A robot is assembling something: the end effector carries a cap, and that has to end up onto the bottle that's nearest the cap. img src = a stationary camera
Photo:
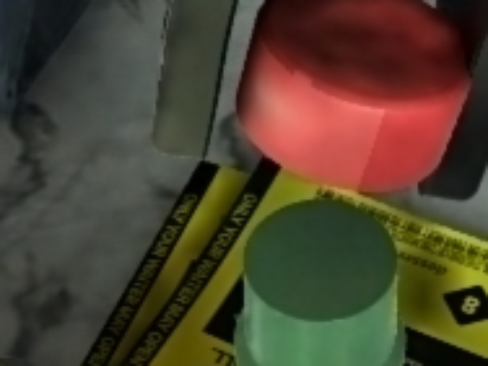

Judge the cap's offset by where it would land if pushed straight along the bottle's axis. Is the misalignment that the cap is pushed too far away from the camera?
Yes

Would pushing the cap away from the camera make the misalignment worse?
Yes

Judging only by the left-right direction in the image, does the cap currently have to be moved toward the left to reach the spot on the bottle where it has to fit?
Yes

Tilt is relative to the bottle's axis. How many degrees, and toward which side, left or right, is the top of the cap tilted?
14 degrees, right

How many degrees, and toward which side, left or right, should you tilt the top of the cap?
14 degrees, left

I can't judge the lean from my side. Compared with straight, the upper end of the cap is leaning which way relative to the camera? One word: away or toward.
away

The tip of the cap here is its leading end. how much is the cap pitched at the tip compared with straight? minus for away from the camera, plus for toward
+8°

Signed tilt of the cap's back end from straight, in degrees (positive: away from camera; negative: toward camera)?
+8°
